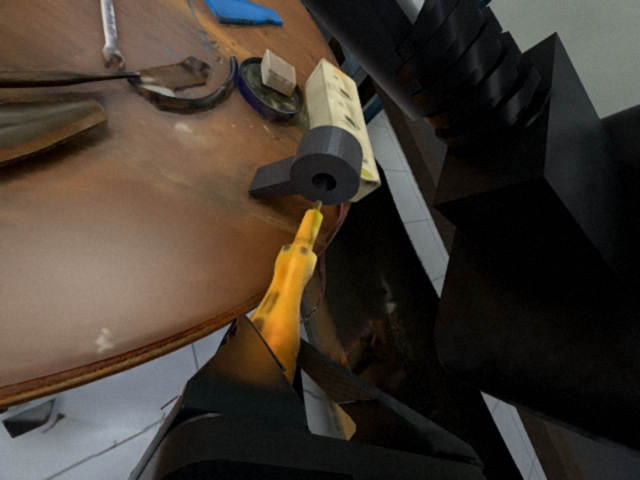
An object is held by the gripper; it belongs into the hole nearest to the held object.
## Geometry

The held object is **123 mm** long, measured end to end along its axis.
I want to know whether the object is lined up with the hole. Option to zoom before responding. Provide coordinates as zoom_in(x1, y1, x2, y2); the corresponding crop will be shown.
zoom_in(270, 150, 400, 280)
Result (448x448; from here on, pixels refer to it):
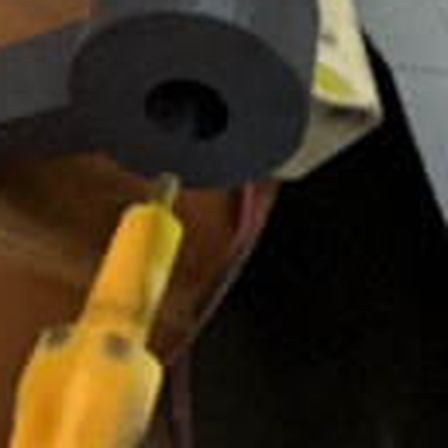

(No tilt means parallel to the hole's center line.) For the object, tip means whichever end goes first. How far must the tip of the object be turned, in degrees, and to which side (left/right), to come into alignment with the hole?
6 degrees, left

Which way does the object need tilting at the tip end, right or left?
Left

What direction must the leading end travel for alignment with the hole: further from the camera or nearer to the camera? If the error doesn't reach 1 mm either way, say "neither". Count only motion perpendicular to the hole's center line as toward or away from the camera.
neither

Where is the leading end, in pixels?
(169, 180)

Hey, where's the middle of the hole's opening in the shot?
(186, 111)

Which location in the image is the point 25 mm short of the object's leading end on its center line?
(130, 286)

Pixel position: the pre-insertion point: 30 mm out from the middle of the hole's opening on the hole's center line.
(160, 229)

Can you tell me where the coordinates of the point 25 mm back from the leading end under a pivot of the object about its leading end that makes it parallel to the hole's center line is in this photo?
(144, 289)

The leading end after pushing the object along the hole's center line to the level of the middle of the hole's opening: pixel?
(184, 111)
